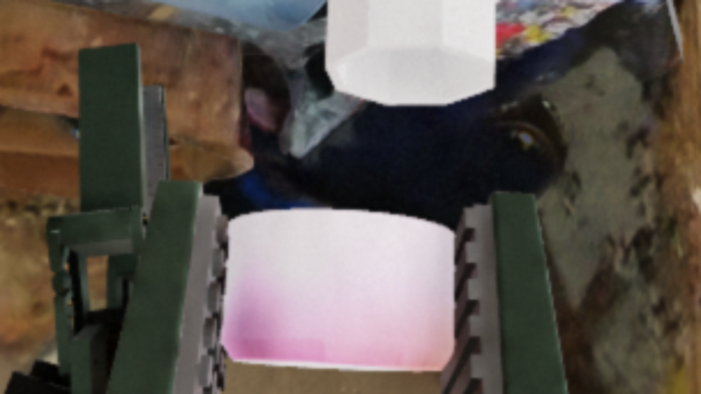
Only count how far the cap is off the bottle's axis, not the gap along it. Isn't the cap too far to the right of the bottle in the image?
No
